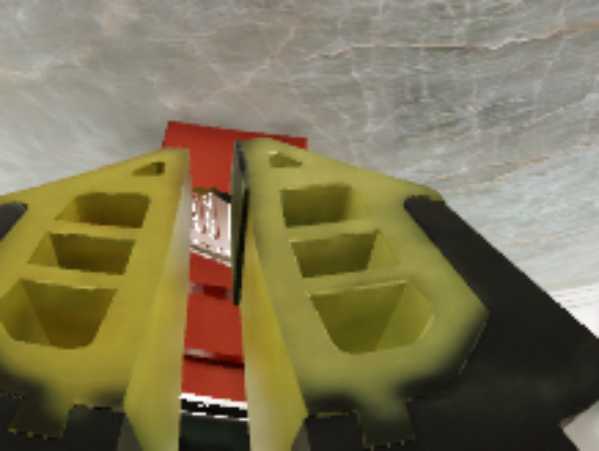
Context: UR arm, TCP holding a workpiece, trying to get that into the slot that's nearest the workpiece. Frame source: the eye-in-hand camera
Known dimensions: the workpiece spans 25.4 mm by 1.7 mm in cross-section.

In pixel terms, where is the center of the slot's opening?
(217, 292)
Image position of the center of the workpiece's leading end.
(216, 257)
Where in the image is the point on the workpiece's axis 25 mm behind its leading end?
(214, 231)
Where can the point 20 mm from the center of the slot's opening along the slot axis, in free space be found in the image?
(216, 274)
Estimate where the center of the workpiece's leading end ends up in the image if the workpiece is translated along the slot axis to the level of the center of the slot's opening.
(217, 282)
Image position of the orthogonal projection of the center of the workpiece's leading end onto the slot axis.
(215, 268)
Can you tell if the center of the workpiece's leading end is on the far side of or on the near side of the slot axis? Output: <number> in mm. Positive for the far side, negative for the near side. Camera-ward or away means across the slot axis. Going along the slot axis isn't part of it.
+3
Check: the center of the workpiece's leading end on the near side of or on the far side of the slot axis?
Far side
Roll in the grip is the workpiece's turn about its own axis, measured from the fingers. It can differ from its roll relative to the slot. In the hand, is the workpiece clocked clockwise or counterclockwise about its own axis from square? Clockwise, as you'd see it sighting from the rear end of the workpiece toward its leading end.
Clockwise
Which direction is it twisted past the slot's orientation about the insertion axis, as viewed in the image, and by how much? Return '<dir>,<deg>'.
clockwise,12
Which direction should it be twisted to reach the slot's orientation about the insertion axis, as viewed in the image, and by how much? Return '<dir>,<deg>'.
counterclockwise,12
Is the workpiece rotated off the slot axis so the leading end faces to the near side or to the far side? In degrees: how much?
5° to the far side
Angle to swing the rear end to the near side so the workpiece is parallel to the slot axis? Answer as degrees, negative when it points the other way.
-5
